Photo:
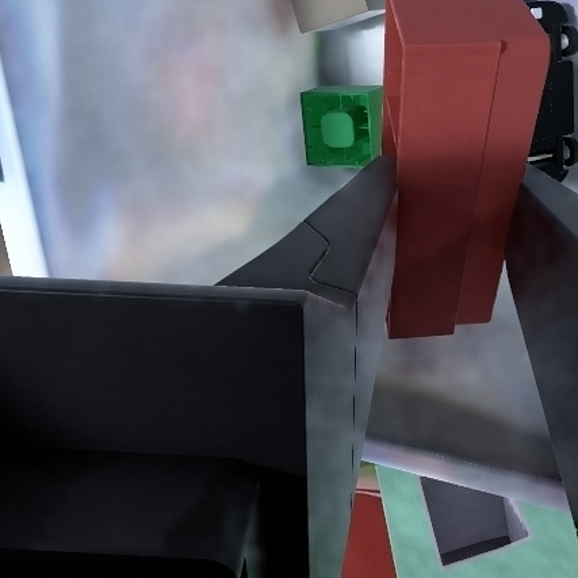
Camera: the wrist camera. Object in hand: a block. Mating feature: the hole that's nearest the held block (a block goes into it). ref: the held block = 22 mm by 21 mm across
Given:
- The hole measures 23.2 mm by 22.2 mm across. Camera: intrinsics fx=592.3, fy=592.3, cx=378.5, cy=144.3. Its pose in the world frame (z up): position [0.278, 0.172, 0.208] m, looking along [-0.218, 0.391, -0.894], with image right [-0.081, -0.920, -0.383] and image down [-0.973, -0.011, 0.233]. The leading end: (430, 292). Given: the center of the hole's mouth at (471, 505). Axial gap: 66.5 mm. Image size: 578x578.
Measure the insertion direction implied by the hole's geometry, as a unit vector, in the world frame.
[-0.96, 0.00, -0.28]
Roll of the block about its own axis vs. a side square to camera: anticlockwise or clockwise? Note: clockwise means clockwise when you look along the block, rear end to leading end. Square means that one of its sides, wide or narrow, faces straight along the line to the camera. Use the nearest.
Anticlockwise
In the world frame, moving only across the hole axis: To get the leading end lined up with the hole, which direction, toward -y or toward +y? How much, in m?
0.003 m -y
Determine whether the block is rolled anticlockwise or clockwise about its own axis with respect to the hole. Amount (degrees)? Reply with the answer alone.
5.8° clockwise
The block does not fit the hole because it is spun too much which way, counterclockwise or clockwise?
clockwise
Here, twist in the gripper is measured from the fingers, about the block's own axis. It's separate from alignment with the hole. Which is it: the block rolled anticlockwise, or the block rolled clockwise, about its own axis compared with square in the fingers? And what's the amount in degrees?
7.9° anticlockwise
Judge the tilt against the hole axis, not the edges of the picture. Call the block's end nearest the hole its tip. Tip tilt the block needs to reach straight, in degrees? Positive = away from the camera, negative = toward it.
-10.7°
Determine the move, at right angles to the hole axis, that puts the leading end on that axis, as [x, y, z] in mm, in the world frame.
[-1.9, -2.9, 6.6]
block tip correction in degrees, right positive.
11.3
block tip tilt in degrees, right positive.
-11.3
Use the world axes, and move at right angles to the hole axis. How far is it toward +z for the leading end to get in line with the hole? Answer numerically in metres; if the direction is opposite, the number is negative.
0.007
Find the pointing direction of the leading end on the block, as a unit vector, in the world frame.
[-0.90, 0.25, -0.36]
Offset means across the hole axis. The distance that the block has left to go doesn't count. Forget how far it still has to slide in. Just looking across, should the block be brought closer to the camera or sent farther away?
closer
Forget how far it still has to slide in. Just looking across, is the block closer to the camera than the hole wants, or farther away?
farther away
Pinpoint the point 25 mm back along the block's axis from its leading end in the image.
(440, 210)
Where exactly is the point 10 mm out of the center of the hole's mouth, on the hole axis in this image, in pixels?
(466, 482)
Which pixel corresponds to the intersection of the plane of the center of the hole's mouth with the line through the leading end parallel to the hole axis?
(466, 478)
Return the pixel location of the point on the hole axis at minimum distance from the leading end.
(434, 317)
